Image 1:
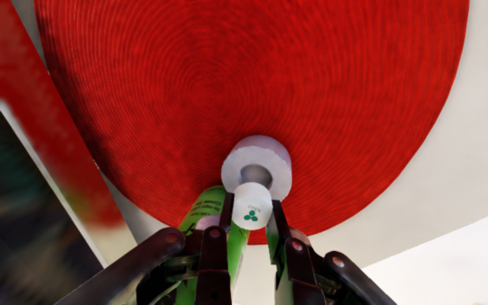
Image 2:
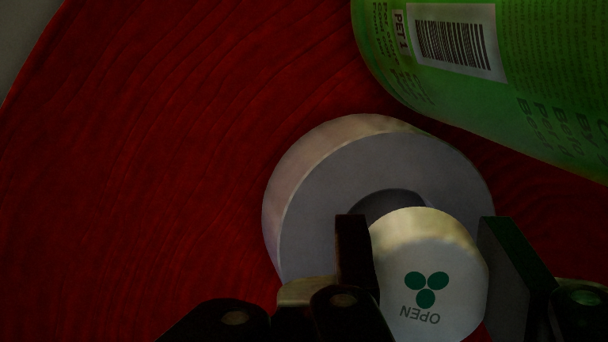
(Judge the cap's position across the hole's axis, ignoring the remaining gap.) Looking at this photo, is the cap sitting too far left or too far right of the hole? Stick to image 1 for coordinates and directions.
It's sitting too far right.
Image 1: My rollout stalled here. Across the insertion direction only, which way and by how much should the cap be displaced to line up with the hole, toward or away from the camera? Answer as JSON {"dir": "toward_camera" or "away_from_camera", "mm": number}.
{"dir": "toward_camera", "mm": 3}
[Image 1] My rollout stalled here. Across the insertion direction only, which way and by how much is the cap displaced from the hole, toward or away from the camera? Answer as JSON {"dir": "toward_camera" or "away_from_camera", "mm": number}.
{"dir": "away_from_camera", "mm": 3}
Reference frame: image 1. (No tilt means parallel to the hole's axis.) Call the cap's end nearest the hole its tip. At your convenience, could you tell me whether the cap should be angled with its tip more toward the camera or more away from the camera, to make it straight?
Toward
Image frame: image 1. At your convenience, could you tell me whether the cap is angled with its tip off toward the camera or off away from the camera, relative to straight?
Away
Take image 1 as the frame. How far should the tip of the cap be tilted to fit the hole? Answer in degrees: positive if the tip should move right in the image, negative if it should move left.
+11°
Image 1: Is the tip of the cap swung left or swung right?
It's swung left.
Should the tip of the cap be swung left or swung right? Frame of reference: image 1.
It should be swung right.
